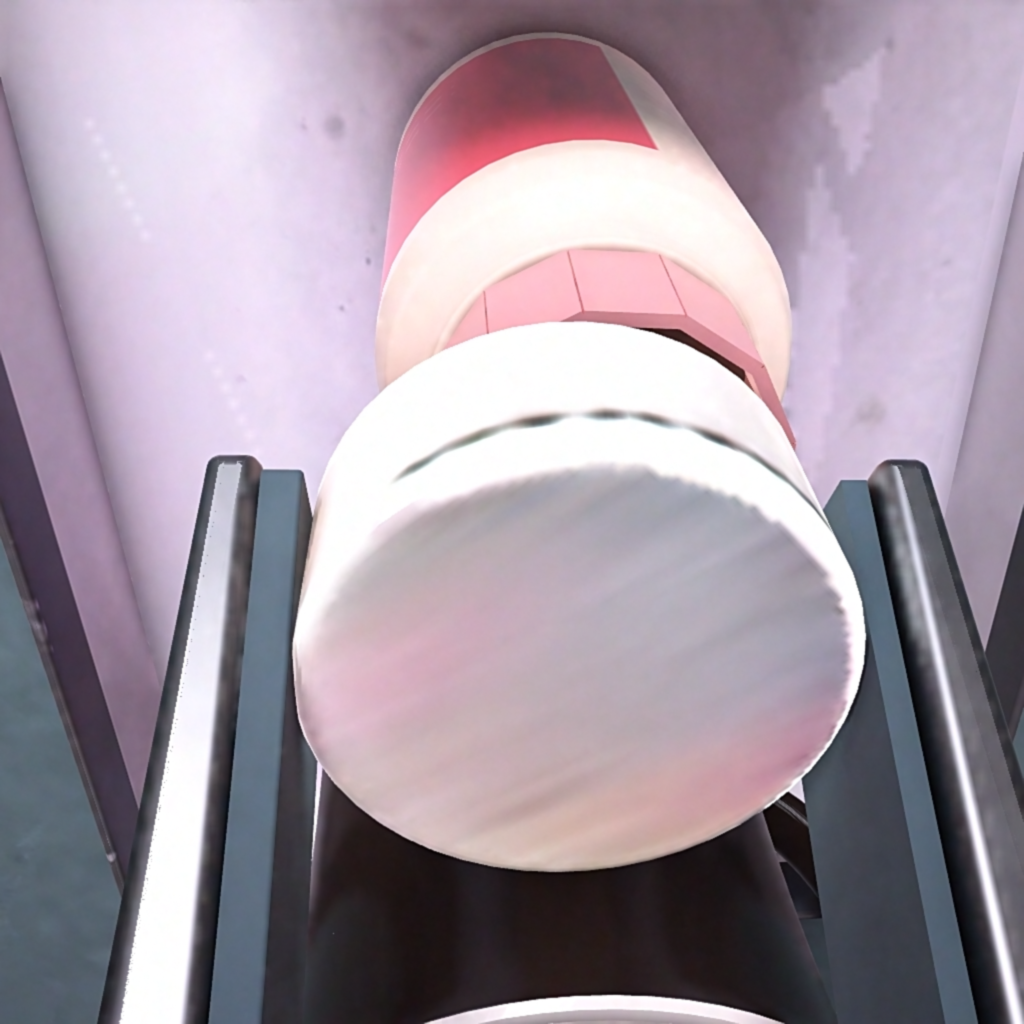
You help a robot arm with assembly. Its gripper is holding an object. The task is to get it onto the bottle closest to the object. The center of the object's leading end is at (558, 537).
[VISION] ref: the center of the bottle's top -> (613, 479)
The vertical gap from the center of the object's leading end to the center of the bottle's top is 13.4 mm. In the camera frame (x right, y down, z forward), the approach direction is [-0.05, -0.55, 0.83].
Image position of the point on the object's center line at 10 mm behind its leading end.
(569, 613)

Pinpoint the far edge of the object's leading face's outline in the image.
(596, 707)

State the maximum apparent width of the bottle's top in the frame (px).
366

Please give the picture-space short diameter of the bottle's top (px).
305

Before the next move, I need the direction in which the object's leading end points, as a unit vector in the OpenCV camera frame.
[-0.05, -0.57, 0.82]

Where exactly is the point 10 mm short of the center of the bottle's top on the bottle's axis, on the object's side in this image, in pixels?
(627, 538)

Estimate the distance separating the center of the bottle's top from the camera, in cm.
10.9 cm

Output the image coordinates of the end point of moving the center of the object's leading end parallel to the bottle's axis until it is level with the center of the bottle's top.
(546, 456)

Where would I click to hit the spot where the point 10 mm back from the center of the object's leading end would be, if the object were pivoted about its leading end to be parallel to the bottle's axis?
(569, 611)

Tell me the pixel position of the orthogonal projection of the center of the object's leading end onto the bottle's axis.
(633, 561)

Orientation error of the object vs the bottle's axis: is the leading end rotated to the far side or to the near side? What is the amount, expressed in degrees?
1° to the near side

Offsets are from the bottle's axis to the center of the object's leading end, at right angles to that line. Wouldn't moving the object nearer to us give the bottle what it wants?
No

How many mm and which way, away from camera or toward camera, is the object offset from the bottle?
4 mm toward the camera.

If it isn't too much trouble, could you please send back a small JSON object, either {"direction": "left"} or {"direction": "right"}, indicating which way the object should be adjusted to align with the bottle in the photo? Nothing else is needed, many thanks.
{"direction": "right"}

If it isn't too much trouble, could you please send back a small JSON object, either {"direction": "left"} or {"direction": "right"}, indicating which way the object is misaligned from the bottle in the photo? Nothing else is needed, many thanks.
{"direction": "left"}
